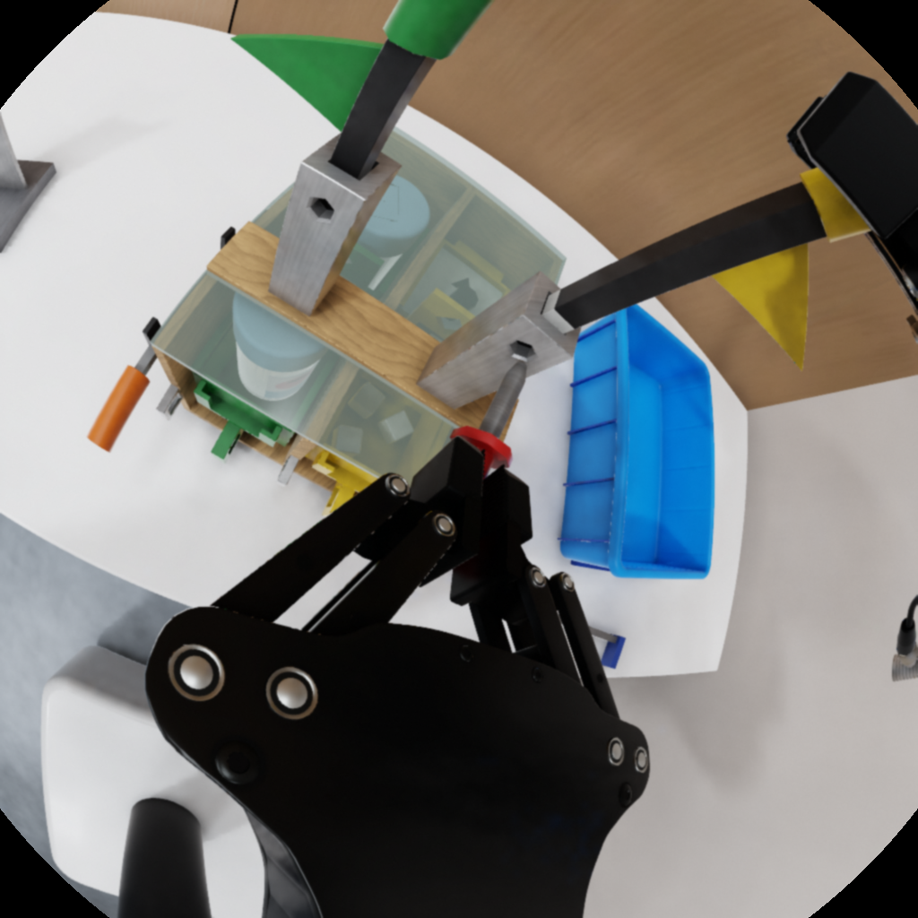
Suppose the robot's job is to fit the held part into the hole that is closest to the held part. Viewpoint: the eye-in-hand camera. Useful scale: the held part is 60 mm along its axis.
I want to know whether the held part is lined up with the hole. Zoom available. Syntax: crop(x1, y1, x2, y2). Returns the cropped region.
crop(410, 320, 570, 480)
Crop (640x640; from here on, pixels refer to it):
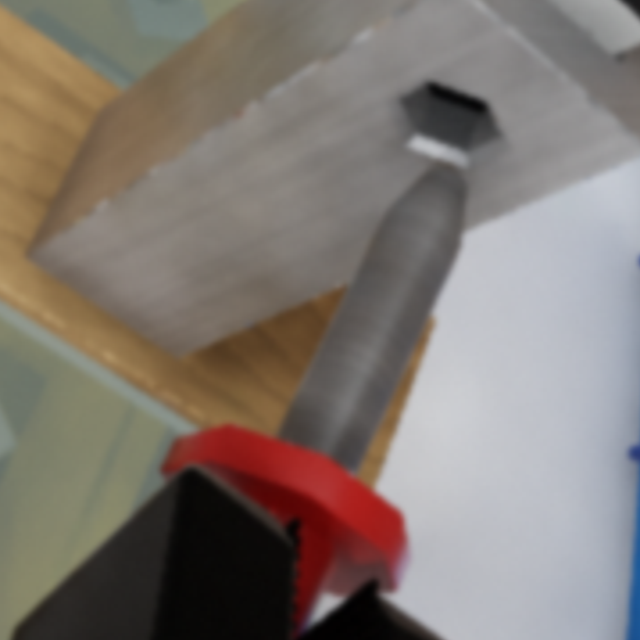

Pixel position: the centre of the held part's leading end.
(447, 179)

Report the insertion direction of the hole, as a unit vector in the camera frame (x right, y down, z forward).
[0.36, -0.87, 0.33]

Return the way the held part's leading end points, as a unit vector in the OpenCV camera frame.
[0.43, -0.85, 0.30]

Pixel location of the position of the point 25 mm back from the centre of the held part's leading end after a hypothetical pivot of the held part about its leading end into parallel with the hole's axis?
(336, 475)

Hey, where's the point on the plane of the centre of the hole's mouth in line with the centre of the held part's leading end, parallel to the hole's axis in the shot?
(467, 125)

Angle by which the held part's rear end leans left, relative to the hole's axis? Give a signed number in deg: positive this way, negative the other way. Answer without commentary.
4

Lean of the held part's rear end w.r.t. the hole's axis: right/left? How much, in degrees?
Left, 4 degrees
